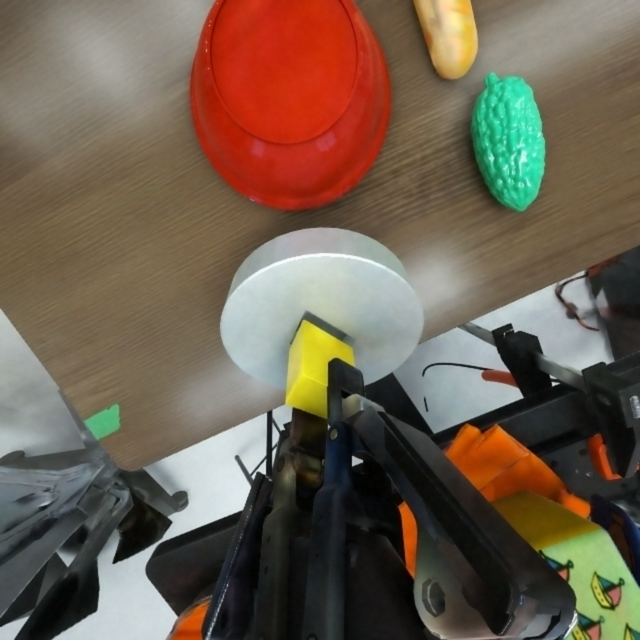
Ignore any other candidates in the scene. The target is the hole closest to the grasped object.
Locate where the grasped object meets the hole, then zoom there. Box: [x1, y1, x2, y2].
[260, 290, 400, 430]
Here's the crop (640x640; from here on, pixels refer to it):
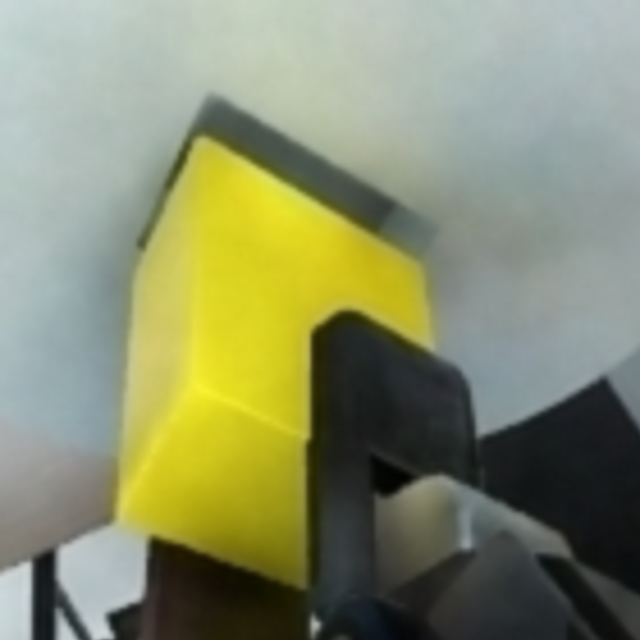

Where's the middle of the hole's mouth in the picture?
(288, 237)

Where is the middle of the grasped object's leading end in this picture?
(278, 268)

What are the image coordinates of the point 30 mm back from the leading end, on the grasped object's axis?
(284, 455)

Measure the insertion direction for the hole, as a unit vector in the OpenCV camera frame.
[-0.04, -0.69, 0.72]

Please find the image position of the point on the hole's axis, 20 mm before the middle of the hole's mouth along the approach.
(295, 356)

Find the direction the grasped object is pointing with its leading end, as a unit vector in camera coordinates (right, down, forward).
[-0.02, -0.68, 0.73]

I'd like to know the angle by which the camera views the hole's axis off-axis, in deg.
49°

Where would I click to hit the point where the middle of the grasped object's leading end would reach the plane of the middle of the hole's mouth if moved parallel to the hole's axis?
(277, 255)

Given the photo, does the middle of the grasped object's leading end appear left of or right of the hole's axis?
left

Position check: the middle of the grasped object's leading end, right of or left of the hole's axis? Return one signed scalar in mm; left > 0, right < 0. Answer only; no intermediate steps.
2

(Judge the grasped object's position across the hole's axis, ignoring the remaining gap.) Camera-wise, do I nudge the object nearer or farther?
nearer

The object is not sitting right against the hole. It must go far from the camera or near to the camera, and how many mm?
Near to the camera, by 4 mm.
